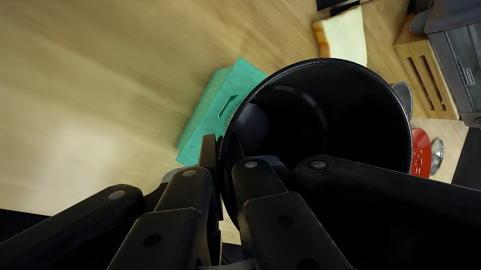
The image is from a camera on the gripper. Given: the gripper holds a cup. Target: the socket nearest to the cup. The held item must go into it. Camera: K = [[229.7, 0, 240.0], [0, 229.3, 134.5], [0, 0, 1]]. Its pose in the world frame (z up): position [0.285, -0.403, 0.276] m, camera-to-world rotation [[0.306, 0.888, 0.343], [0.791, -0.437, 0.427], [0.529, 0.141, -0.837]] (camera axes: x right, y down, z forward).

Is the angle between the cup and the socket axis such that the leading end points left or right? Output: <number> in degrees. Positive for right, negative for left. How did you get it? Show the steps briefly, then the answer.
Leading end at (246, 126)
50 mm back along its center line: (261, 134)
If it were straight, that would be at (252, 130)
The difference has a component of 9.5 px right
At about 1.42 px/mm, that's 9.5 / 1.42 = 6.7 mm
Its back end leans asin(6.7 / 50) = 8° that way, so its leading end points left
=> -8
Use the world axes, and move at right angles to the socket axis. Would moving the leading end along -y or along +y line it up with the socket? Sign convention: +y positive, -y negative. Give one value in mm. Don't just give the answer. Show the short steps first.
Move right ≈ 5.1 mm, along [0.32, 0.82, 0.48]
Move toward the bottom of the picture ≈ -3.9 mm, along [0.92, -0.40, 0.06]
y: 5.1 × 0.82 + -3.9 × -0.4 = 5.7 mm
=> 5.7
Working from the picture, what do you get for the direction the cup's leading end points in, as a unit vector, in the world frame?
[0.14, 0.33, -0.93]
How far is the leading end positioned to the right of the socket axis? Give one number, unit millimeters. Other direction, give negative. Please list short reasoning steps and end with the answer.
Leading end at (246, 126), socket at (251, 121)
Gap along the axis ≈ 5.9 mm
Pushed straight in, it lands at (246, 125)
Its miss has a component of 5.4 px left
Scale that way ≈ 1.06 px/mm
Offset = 5.4 / 1.06 = 5.1 mm
=> -5.1
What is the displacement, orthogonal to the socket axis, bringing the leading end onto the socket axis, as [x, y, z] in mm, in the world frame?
[-1.9, 5.7, 2.2]
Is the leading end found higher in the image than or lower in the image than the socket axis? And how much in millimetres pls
3.9 mm lower
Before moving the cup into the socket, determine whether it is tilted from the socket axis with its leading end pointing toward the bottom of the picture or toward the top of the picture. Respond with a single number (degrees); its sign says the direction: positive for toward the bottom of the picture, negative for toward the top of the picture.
-3
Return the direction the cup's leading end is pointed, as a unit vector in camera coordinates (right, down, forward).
[-0.19, -0.15, 0.97]
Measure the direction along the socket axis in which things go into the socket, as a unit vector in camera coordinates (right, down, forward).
[-0.06, -0.09, 0.99]
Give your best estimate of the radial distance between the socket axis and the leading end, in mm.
6.4
